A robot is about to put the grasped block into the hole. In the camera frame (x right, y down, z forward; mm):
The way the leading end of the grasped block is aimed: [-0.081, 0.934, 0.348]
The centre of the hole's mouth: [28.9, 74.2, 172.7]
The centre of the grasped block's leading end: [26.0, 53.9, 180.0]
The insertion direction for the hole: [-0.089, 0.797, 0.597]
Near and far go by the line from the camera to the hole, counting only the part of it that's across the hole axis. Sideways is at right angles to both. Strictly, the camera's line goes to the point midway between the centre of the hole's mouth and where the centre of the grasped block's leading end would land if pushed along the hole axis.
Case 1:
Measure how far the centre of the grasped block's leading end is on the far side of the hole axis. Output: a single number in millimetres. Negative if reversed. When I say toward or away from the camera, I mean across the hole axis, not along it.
15.2

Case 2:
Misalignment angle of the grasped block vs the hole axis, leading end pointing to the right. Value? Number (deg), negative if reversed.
6

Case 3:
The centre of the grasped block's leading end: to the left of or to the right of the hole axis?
Left

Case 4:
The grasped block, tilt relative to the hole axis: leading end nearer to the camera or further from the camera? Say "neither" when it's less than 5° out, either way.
Nearer
